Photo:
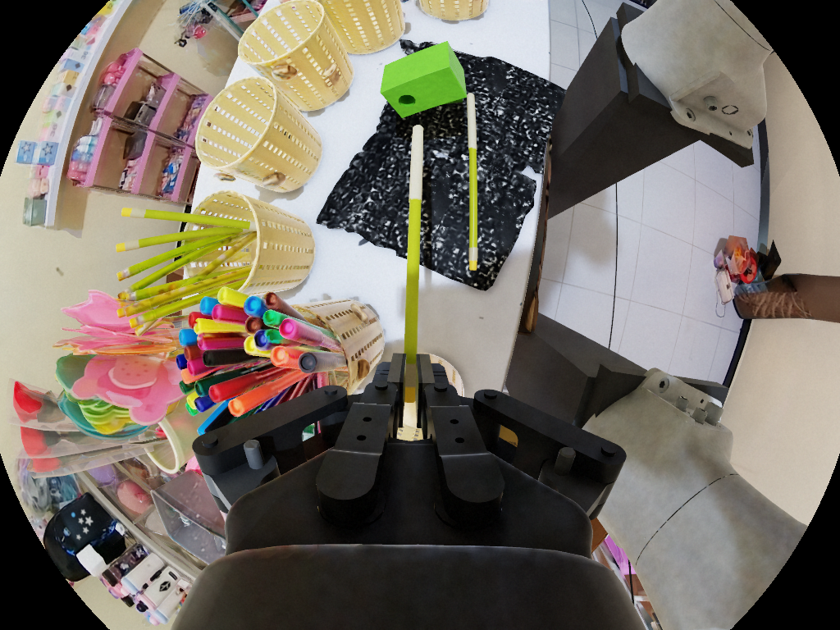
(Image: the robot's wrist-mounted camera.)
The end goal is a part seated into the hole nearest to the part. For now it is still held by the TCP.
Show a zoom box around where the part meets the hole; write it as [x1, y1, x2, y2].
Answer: [370, 70, 470, 170]
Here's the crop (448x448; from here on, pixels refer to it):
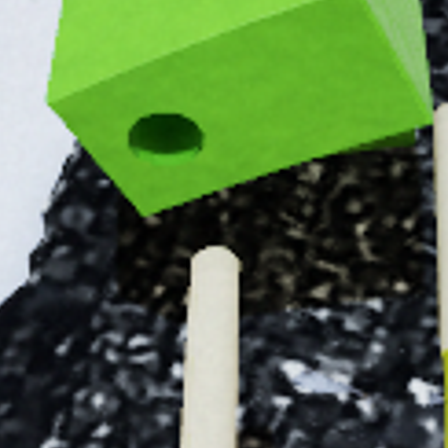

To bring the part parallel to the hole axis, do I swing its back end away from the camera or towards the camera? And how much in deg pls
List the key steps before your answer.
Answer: If it were straight, the part would be seen about 45° from end-on
It's seen about 44° from end-on
Its back end leans 45 - 44 = 1° towards the camera, so its leading end points away from the camera
Answer: Away, 1 deg
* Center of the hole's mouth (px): [165, 140]
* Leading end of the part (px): [215, 258]
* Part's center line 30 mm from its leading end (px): [210, 399]
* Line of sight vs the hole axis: 40 deg
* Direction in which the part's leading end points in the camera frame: [0.02, -0.98, 0.18]
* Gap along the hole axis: 29.6 mm
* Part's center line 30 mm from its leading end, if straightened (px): [210, 401]
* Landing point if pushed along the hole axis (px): [220, 141]
